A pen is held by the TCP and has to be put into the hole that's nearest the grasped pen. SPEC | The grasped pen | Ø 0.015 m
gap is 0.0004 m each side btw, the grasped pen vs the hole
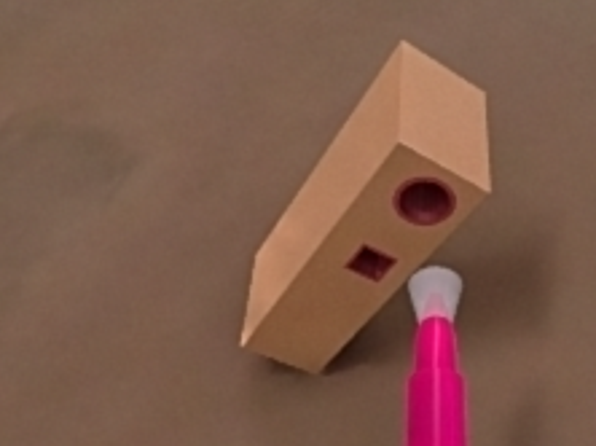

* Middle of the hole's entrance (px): [424, 202]
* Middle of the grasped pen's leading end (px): [435, 280]
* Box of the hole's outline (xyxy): [398, 181, 450, 221]
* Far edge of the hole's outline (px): [424, 221]
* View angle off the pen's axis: 48.0°
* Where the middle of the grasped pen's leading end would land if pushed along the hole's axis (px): [435, 197]

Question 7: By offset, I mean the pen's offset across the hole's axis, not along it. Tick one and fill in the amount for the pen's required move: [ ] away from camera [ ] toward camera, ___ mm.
Away from camera, 2 mm

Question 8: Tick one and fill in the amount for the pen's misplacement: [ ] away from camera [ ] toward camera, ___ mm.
Toward camera, 2 mm

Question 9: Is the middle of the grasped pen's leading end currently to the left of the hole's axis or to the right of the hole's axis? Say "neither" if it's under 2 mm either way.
Right

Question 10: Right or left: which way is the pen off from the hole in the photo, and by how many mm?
Right, 3 mm
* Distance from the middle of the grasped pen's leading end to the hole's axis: 4 mm
